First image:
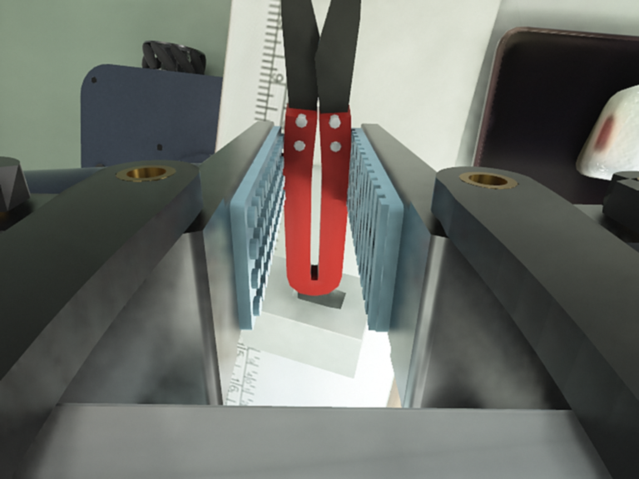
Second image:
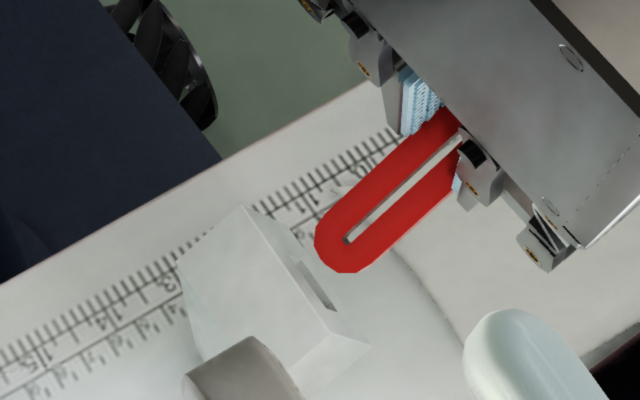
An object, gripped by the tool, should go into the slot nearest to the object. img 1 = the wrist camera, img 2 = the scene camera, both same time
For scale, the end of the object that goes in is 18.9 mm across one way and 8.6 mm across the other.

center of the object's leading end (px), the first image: [313, 287]
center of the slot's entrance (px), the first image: [318, 294]
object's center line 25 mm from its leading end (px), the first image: [315, 235]
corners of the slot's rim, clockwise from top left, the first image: [298, 279], [346, 292], [340, 310], [290, 296]
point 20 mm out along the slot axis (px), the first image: [322, 256]
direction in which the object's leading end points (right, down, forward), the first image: [-0.03, 0.76, 0.65]
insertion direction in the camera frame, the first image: [-0.06, 0.75, 0.66]
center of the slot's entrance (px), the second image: [313, 283]
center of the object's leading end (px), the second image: [325, 260]
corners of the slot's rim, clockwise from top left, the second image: [287, 254], [301, 260], [338, 312], [325, 308]
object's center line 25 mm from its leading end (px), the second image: [391, 201]
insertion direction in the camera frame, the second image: [-0.74, 0.64, 0.19]
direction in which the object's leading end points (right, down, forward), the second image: [-0.72, 0.67, 0.18]
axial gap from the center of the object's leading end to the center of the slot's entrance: 8 mm
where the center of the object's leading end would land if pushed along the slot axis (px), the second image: [305, 278]
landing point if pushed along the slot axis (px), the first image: [312, 301]

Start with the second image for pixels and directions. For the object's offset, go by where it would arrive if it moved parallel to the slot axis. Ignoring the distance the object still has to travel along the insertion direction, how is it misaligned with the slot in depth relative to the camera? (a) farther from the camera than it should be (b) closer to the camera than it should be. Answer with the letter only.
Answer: b

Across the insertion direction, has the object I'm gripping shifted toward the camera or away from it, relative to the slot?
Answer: It has shifted toward the camera.

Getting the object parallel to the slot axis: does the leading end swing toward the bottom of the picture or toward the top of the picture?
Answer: up

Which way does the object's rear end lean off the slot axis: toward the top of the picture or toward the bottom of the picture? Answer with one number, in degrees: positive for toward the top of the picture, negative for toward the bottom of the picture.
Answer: +2

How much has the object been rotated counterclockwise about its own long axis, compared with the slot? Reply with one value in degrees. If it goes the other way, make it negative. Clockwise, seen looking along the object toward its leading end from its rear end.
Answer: +17

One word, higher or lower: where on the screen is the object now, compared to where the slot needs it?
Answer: higher

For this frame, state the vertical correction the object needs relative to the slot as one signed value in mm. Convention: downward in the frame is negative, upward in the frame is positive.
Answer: -3 mm
